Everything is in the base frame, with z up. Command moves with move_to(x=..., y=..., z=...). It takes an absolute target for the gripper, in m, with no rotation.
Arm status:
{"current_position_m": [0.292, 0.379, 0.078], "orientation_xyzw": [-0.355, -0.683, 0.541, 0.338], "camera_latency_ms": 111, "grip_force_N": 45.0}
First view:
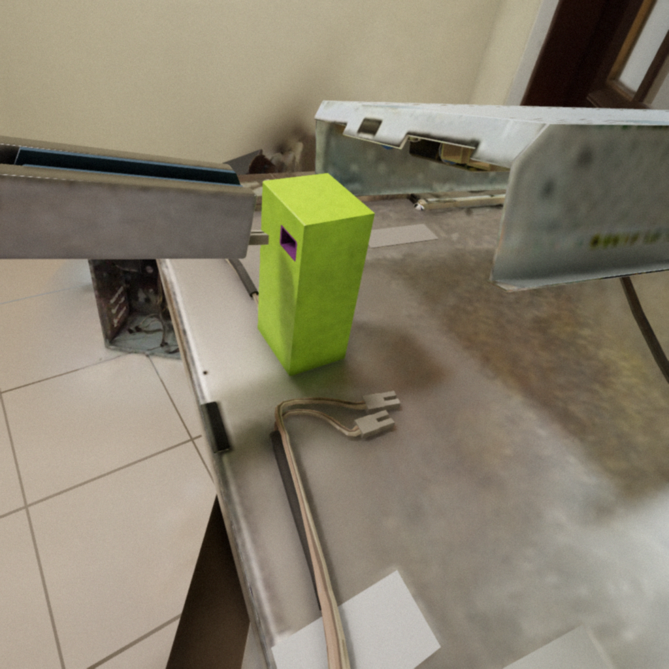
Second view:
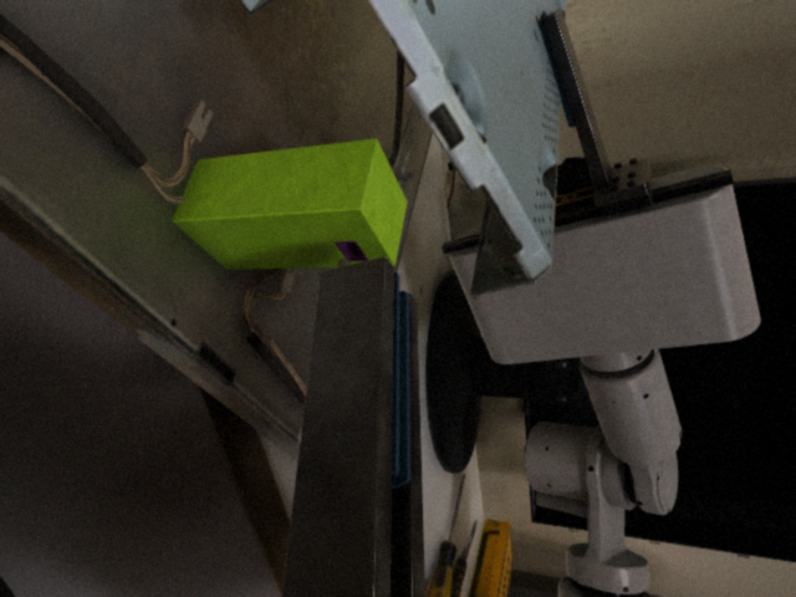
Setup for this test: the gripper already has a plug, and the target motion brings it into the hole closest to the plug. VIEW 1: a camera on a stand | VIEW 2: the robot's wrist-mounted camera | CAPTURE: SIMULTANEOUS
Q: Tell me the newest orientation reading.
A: [-0.355, -0.683, 0.541, 0.338]
